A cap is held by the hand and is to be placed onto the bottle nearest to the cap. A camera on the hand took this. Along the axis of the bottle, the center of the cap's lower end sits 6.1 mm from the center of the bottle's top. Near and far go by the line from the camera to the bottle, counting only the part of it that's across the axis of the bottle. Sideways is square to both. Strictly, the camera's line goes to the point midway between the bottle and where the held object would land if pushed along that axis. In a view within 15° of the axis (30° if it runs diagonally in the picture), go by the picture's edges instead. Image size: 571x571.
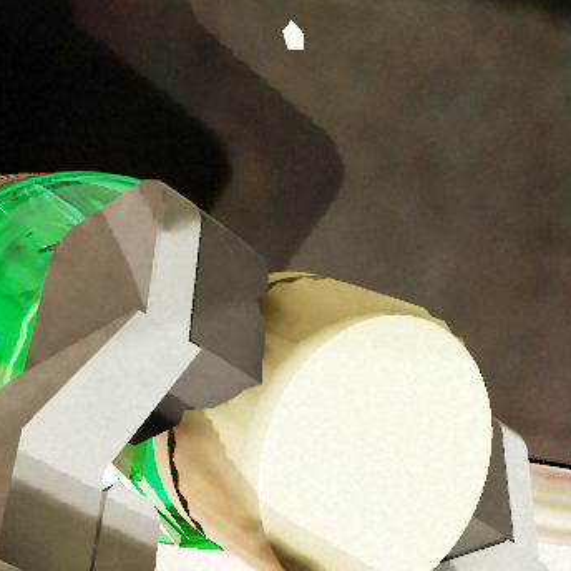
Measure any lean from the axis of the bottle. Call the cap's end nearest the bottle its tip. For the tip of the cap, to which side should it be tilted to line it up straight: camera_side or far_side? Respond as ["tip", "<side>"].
["tip", "far_side"]
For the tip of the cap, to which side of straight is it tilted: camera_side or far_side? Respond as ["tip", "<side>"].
["tip", "camera_side"]
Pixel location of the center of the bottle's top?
[237, 445]
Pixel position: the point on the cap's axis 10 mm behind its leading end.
[331, 434]
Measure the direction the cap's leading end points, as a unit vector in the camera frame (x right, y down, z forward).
[-0.53, -0.08, 0.85]
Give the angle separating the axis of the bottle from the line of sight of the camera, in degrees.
22
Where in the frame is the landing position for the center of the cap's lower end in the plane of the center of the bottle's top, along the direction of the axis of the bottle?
[259, 400]
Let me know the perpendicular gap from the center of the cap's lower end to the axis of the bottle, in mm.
5
